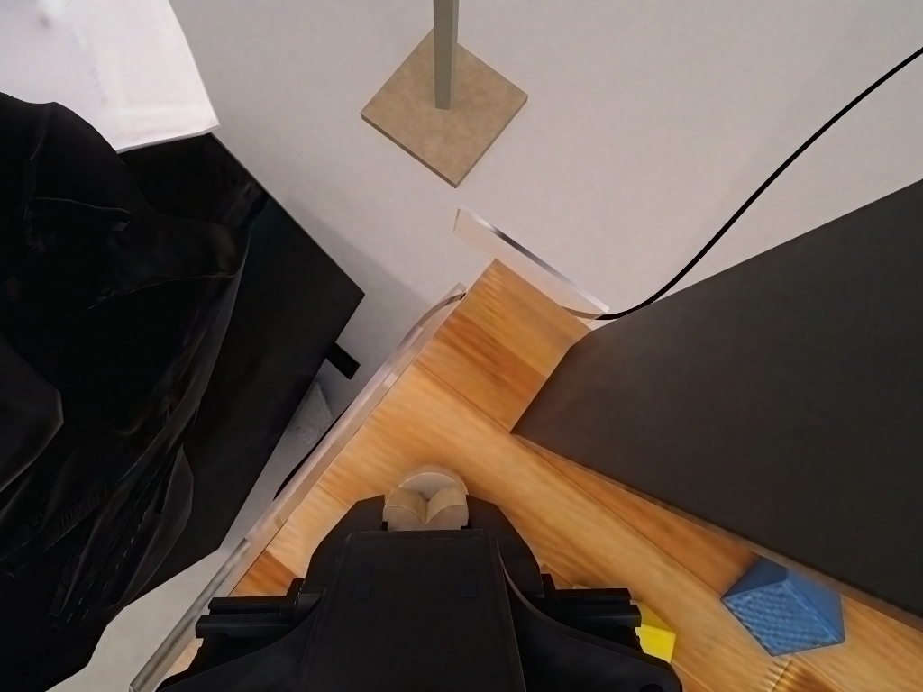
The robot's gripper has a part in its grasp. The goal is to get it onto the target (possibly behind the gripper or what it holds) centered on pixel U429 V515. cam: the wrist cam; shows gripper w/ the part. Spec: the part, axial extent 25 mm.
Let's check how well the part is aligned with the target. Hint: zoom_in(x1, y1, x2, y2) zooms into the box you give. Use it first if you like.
zoom_in(350, 440, 520, 610)
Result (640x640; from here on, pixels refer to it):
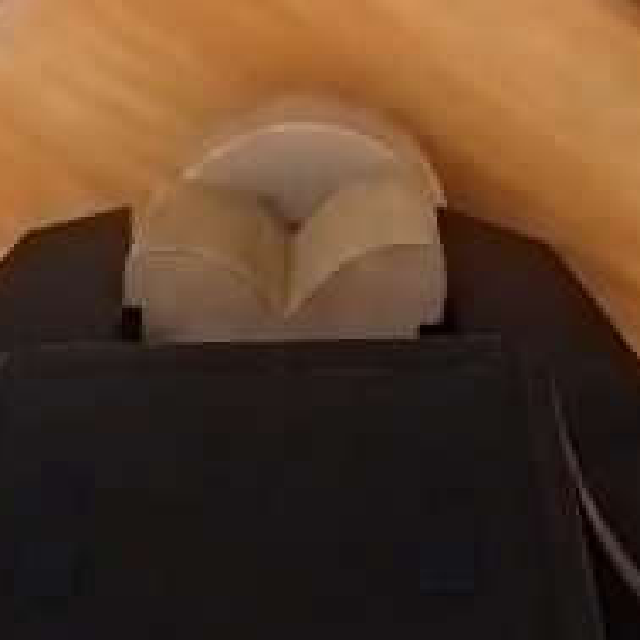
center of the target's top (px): (301, 286)
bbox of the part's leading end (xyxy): [153, 171, 435, 464]
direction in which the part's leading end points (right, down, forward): [-0.04, 0.06, 1.00]
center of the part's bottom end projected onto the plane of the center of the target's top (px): (295, 307)
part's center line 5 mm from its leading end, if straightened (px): (292, 329)
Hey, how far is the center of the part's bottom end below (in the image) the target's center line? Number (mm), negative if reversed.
+2
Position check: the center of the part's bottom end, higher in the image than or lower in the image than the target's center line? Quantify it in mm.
2 mm lower
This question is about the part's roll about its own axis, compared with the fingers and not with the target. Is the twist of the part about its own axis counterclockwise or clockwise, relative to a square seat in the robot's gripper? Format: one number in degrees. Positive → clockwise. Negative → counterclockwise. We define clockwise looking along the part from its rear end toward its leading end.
-1
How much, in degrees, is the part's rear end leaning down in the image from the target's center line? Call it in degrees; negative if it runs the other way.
+4
